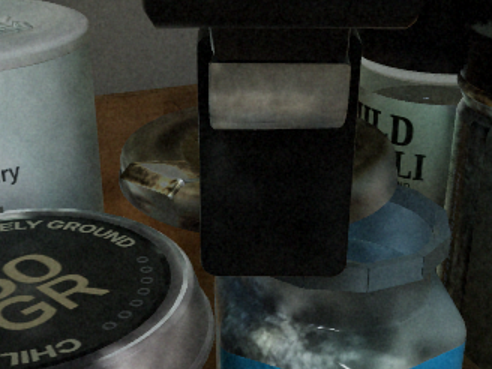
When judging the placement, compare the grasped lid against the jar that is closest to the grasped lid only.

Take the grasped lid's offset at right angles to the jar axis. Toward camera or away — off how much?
8.8 mm toward the camera.

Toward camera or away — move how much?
8.8 mm away from the camera.

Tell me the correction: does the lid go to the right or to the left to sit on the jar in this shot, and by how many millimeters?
To the right, 15.2 millimeters

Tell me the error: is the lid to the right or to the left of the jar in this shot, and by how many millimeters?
To the left, 15.2 millimeters
